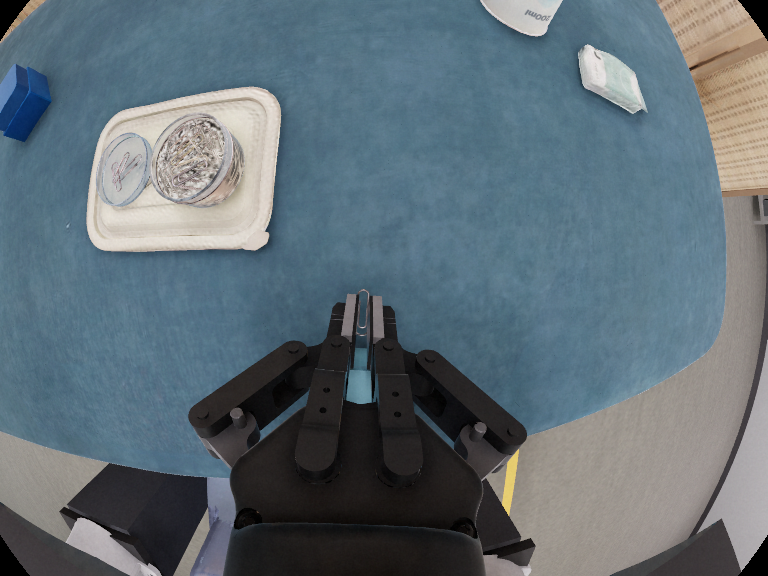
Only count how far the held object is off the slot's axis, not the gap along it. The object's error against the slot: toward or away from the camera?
Away

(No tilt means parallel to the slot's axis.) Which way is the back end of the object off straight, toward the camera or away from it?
Toward the camera, by 6°.
